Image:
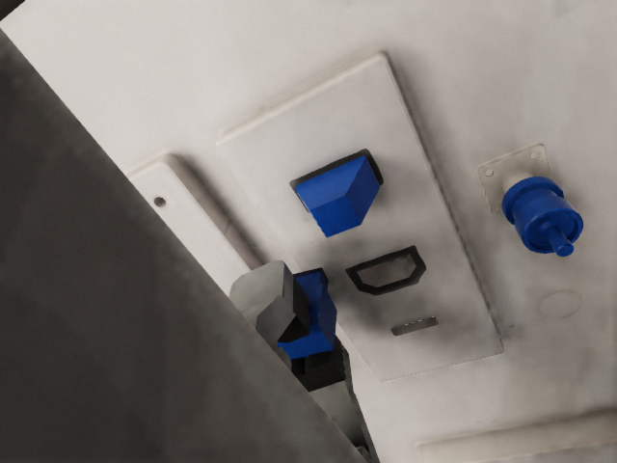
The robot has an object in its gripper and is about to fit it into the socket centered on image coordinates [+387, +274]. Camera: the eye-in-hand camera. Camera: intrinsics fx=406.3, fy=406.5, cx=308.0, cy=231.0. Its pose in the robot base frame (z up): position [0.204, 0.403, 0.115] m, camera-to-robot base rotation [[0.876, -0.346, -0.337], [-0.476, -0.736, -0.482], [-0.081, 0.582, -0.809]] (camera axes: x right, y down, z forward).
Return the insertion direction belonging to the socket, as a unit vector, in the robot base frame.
[0.00, 0.00, -1.00]
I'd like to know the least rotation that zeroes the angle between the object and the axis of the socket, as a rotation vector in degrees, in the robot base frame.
[1, 2, 0]
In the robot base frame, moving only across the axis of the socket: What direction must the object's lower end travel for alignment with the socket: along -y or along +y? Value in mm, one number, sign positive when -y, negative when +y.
9.1
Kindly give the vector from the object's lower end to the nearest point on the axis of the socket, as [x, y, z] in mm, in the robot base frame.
[26.2, -9.1, 0.0]
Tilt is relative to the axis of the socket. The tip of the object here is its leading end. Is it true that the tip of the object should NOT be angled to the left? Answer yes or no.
no
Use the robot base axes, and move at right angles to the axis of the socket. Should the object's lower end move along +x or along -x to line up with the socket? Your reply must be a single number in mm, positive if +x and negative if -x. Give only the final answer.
26.2
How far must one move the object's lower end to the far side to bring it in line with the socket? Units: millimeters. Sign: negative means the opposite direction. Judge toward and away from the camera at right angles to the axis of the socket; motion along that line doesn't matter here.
-3.4
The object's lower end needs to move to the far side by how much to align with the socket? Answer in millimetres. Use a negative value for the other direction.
-3.4
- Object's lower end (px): (303, 281)
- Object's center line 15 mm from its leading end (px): (297, 315)
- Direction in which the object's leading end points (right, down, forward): [0.12, -0.59, 0.80]
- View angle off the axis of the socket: 42°
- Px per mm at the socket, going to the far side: 2.3
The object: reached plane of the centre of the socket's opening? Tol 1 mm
Yes
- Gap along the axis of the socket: 0.9 mm
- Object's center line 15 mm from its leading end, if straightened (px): (299, 315)
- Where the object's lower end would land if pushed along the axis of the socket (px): (303, 279)
